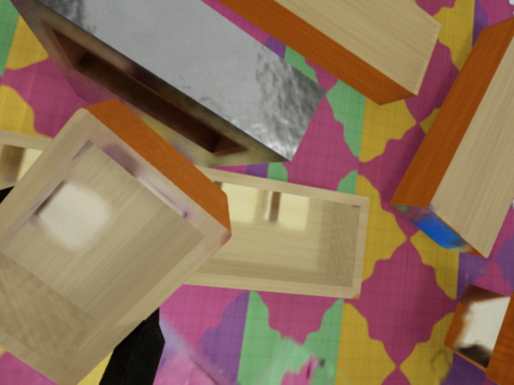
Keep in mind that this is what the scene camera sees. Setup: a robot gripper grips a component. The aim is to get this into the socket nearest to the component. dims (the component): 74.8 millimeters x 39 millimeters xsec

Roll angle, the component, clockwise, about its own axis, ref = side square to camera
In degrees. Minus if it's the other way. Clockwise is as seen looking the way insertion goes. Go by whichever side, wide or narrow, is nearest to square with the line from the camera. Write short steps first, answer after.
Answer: Across its leading end, its midline runs from x=101, y=100 to x=230, y=212
Square to the camera, that would run from x=104, y=100 to x=231, y=215
So it's rolled about 5° clockwise
Answer: 5
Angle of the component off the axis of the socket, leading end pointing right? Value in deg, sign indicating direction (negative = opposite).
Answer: 10
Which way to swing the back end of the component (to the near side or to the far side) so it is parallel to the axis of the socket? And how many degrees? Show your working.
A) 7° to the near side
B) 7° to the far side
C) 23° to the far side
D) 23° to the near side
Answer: If it were straight, the component would be seen about 84° from end-on
It's seen about 107° from end-on
Its back end leans 107 - 84 = 23° to the far side, so its leading end points to the near side
Answer: D
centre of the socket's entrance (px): x=148, y=103
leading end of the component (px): x=169, y=159
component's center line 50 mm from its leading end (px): x=98, y=235
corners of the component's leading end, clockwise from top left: x=81, y=105, x=116, y=97, x=228, y=195, x=233, y=234
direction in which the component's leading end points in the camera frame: [0.68, -0.71, -0.18]
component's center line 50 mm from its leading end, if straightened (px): x=105, y=266
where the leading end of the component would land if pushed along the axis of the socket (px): x=187, y=127
